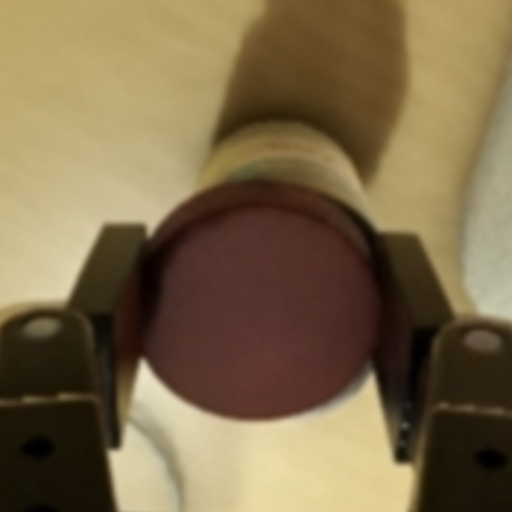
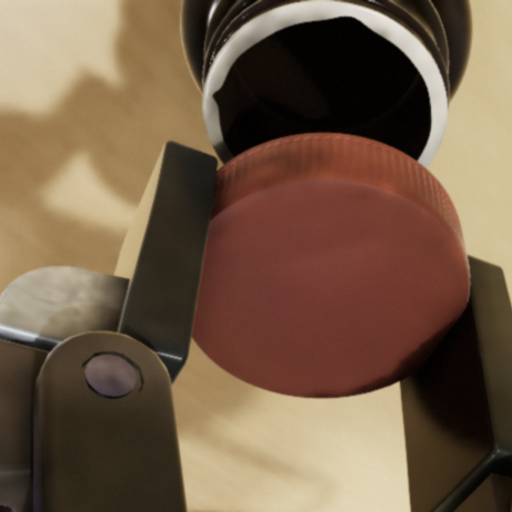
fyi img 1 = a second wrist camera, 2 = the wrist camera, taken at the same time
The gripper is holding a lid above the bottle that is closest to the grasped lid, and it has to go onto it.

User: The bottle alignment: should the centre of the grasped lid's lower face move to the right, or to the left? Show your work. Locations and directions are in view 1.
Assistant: Leading end at (256, 291), bottle at (291, 344)
Gap along the axis ≈ 9.7 mm
Pushed straight on, it lands at (256, 268)
Its miss has a component of 30.5 px to the left
Scale that way ≈ 5.38 px/mm
Offset = 30.5 / 5.38 = 5.7 mm
Final answer: right
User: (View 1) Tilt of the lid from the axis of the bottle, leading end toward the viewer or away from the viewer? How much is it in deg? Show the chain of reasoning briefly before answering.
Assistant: If it were straight, the lid would be seen about 25° from end-on
It's seen about 29° from end-on
Its rear end leans 29 - 25 = 4° away from the viewer, so its leading end points toward the viewer
Final answer: toward, 4°
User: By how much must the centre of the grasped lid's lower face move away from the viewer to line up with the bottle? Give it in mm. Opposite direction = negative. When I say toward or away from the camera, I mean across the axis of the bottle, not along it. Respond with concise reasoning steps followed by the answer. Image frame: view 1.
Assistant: View 1: leading end at (256, 291), bottle at (291, 344)
View 2: leading end at (324, 253), bottle at (326, 118)
Let g be the gap along the axis, d the offset away from view 1's camera, and s the offset to the right in view 1
s ≈ -5.7 mm
In view 1 it looks -9.7 mm out along the axis: 0.48 g + 0.88 d + 0.03 s = -9.7
In view 2 it looks 19.7 mm out along the axis: 0.54 g - 0.8 d - 0.26 s = 19.7
Solving: g = 9.8 mm, d = -16.2 mm
Final answer: 16.2
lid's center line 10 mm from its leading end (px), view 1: (256, 320)
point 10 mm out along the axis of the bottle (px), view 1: (293, 371)
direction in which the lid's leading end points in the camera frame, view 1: [-0.02, -0.41, 0.91]
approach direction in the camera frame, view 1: [-0.02, -0.35, 0.94]
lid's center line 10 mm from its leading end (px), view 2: (325, 297)
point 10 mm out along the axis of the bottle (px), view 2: (324, 158)
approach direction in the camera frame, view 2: [-0.04, -0.67, 0.74]
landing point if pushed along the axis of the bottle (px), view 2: (325, 212)
